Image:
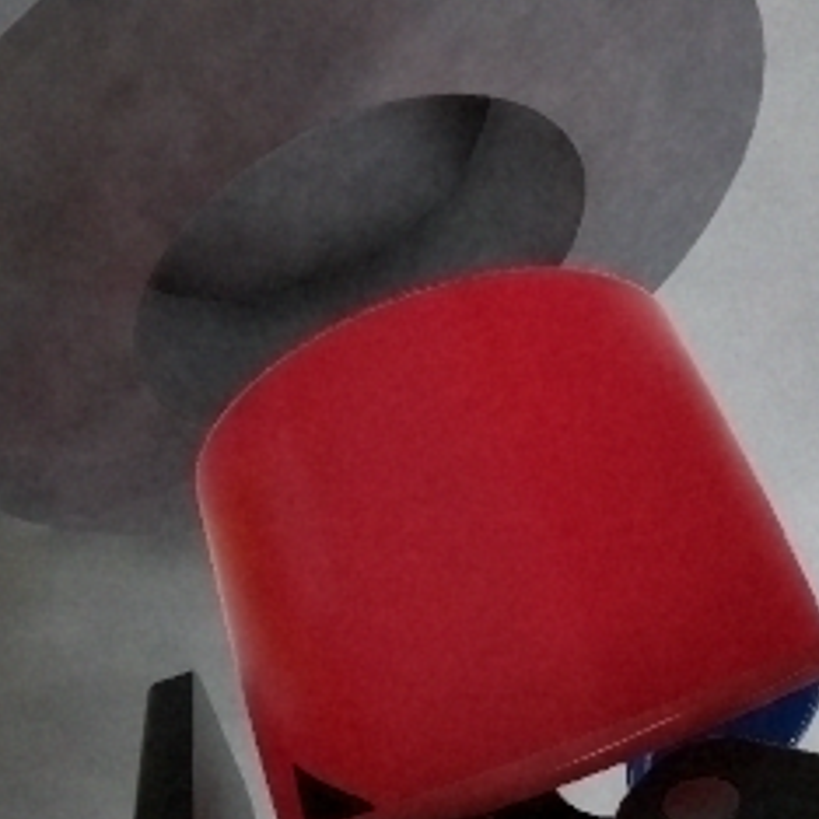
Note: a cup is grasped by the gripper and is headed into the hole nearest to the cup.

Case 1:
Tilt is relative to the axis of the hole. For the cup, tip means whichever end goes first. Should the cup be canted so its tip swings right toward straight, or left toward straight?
Left
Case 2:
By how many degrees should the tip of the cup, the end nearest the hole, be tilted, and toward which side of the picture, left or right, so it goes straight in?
7° to the left
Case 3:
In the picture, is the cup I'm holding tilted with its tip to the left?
No
